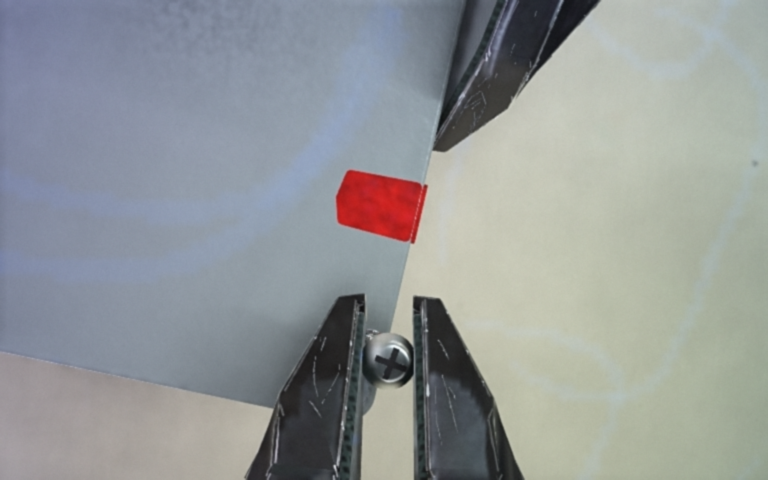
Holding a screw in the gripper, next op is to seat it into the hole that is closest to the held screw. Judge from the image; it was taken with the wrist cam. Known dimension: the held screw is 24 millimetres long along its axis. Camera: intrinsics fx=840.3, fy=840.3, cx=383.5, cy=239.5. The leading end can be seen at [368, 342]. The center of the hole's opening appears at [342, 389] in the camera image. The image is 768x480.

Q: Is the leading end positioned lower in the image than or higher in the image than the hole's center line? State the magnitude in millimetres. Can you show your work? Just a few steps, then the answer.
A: Leading end at [368, 342], hole at [342, 389]
Gap along the axis ≈ 1.5 mm
Pushed straight in, it lands at [367, 340]
Its miss has a component of 47.8 px toward the top of the picture
Scale that way ≈ 6.44 px/mm
Offset = 47.8 / 6.44 = 7.4 mm
Final answer: higher, 7.4 mm

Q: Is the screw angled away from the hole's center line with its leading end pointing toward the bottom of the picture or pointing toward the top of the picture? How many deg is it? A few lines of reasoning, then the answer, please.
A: Leading end at [368, 342]
20 mm back along its center line: [386, 359]
If it were straight, that would be at [385, 360]
The difference has a component of 0.8 px toward the top of the picture
At about 7.67 px/mm, that's 0.8 / 7.67 = 0.1 mm
Its back end leans asin(0.1 / 20) = 0° that way
Final answer: 0 degrees

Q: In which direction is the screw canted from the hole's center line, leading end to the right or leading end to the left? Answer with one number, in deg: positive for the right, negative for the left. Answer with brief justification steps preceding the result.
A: Leading end at [368, 342]
20 mm back along its center line: [386, 359]
If it were straight, that would be at [385, 360]
The difference has a component of 1.1 px to the right
At about 7.61 px/mm, that's 1.1 / 7.61 = 0.1 mm
Its back end leans asin(0.1 / 20) = 0° that way
Final answer: 0
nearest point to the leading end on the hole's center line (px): [343, 390]
